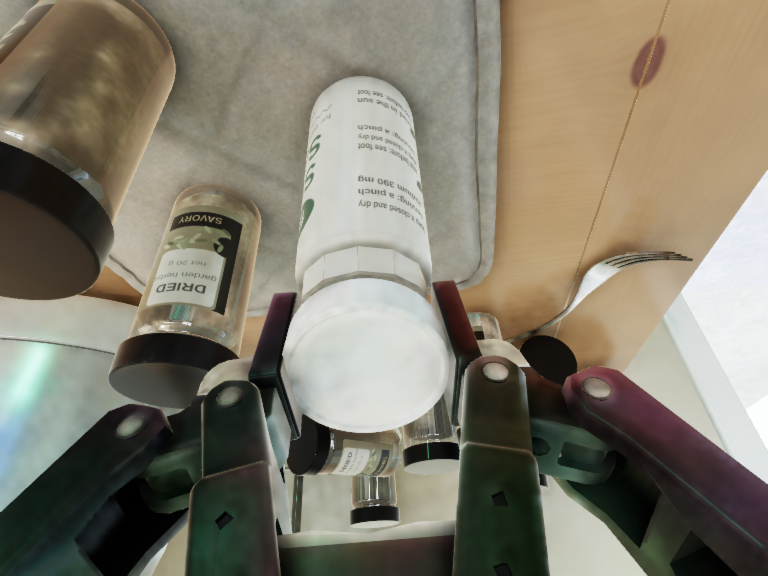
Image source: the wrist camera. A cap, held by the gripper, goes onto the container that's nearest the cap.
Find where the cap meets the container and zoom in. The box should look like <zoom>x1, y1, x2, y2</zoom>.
<zoom>250, 170, 530, 450</zoom>
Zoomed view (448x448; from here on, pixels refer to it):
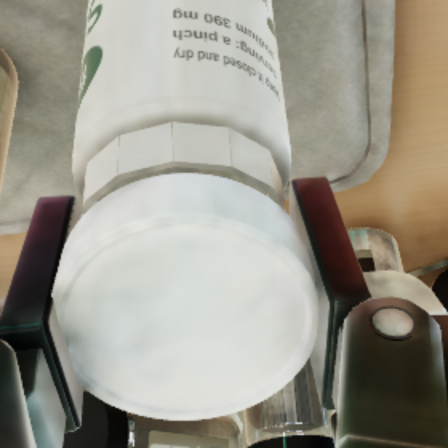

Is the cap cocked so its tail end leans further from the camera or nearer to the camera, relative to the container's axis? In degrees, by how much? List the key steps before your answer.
If it were straight, the cap would be seen about 62° from end-on
It's seen about 38° from end-on
Its tail end leans 62 - 38 = 24° nearer to the camera, so its leading end points further from the camera
Answer: Nearer, 24°
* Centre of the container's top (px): (183, 224)
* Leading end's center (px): (186, 280)
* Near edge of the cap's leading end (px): (183, 171)
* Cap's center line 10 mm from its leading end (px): (187, 320)
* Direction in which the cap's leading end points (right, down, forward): [-0.05, -0.51, 0.86]
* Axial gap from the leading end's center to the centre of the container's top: 10.9 mm
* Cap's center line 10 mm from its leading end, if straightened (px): (187, 335)
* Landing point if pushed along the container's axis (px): (184, 225)
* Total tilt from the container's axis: 23°
